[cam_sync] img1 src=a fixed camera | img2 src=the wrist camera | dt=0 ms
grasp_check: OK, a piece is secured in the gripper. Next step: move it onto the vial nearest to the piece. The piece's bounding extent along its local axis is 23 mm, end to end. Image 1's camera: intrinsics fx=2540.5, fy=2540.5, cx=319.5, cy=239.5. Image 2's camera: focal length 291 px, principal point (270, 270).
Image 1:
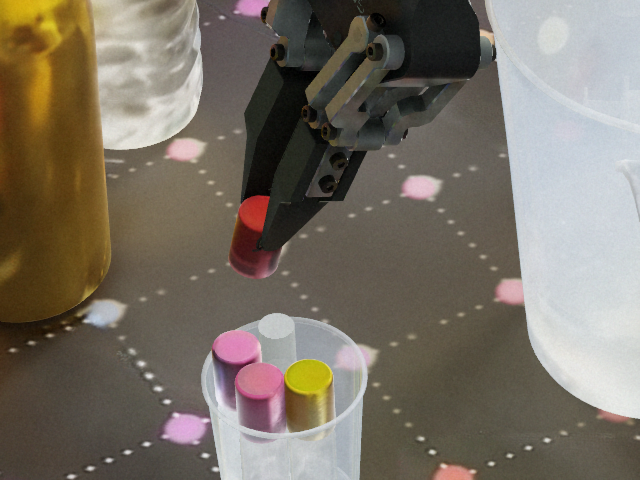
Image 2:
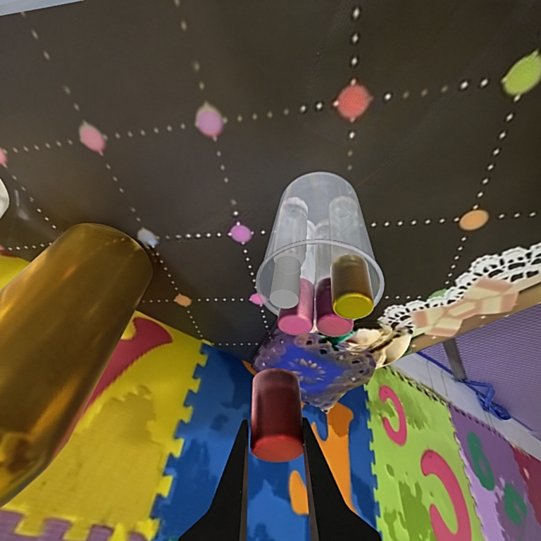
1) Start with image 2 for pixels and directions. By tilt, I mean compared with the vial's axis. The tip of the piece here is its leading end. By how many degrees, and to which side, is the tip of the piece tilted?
7° to the left
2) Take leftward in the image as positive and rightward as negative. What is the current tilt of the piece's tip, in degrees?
7°
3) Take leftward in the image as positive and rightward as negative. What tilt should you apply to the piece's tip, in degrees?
-7°
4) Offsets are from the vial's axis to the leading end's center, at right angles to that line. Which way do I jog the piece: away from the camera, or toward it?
toward
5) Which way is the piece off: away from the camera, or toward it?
away
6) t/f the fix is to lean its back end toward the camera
false
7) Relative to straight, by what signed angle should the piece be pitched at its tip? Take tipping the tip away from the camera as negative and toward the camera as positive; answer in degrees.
+10°
